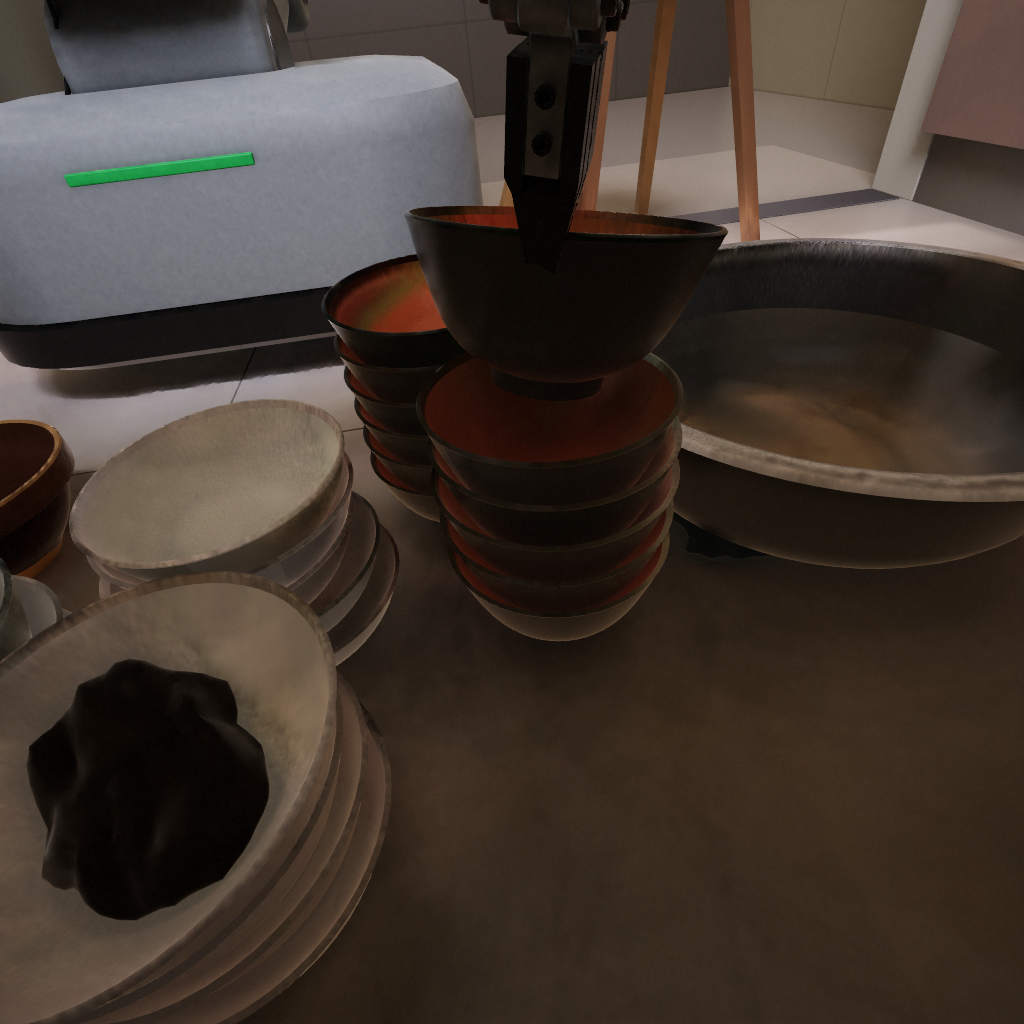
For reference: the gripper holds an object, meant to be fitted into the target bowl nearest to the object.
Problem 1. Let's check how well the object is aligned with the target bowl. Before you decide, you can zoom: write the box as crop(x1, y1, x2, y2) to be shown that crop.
crop(330, 160, 810, 640)
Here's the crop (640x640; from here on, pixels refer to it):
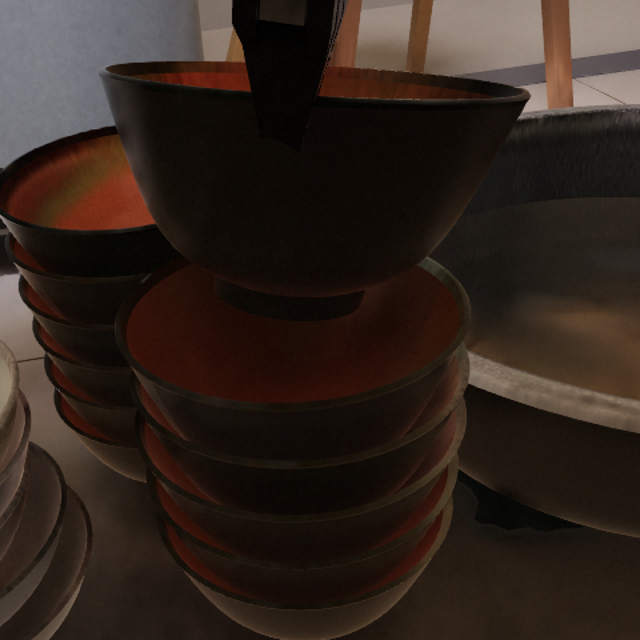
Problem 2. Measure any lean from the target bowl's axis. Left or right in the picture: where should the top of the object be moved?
Left
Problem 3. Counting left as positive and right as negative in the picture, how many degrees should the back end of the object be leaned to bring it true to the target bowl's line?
8°
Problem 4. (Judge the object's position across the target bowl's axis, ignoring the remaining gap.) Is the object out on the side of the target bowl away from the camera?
No
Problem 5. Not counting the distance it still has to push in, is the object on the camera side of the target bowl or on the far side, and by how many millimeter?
On the camera side, 5.6 mm.
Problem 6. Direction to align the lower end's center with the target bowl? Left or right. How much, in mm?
right, 0.3 mm
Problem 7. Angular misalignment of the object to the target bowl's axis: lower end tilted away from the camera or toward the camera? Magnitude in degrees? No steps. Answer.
toward, 8°
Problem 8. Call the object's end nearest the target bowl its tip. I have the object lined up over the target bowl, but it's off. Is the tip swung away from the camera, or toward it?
Toward the camera.
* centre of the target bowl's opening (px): (289, 305)
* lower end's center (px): (288, 293)
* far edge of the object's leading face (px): (285, 269)
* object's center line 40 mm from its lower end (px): (300, 169)
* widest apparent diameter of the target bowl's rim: 340 px
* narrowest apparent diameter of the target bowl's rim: 170 px
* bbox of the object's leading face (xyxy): [214, 269, 362, 321]
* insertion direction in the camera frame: [0.09, 0.75, 0.65]
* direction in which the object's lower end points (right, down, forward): [-0.06, 0.84, 0.54]
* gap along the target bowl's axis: 7.5 mm
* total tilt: 12°
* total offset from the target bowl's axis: 5.6 mm
